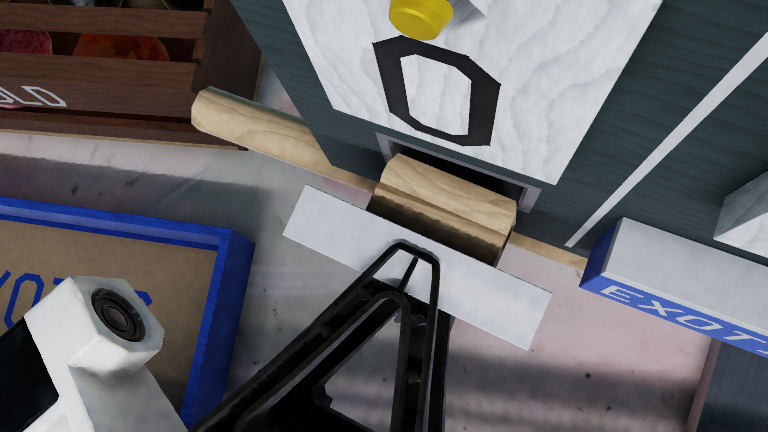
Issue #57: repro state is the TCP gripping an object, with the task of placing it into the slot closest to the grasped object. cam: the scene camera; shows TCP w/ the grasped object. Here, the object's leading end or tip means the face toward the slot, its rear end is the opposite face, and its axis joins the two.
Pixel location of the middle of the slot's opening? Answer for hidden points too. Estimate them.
(455, 174)

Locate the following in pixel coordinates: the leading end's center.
(458, 181)

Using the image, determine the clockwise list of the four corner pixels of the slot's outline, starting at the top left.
(388, 140), (526, 188), (518, 206), (395, 162)

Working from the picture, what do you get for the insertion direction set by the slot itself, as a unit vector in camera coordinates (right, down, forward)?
[0.38, -0.91, 0.17]

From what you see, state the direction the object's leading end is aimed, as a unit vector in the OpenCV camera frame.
[0.42, -0.91, 0.05]

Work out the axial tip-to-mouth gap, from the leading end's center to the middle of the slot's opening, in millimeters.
2.6 mm

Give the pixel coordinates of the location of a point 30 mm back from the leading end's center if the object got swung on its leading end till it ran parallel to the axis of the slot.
(421, 274)

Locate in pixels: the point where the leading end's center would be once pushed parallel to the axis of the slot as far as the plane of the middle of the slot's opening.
(461, 173)

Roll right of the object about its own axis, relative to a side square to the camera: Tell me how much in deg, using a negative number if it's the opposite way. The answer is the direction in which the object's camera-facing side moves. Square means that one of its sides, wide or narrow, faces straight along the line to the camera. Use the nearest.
-10

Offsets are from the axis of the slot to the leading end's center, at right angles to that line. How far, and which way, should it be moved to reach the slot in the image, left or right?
1.4 mm left

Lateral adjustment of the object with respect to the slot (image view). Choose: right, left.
Left

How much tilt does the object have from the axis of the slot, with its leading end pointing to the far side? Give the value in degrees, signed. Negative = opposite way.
-7

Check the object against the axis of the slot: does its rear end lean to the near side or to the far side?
Far side

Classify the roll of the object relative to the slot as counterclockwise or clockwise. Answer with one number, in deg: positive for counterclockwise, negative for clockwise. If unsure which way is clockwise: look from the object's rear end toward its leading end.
3

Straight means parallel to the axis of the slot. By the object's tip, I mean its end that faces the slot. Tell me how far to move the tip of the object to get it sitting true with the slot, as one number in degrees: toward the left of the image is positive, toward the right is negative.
3°

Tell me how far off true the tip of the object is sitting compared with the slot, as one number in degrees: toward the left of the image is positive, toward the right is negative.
-3°

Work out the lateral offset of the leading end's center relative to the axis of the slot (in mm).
3.3 mm
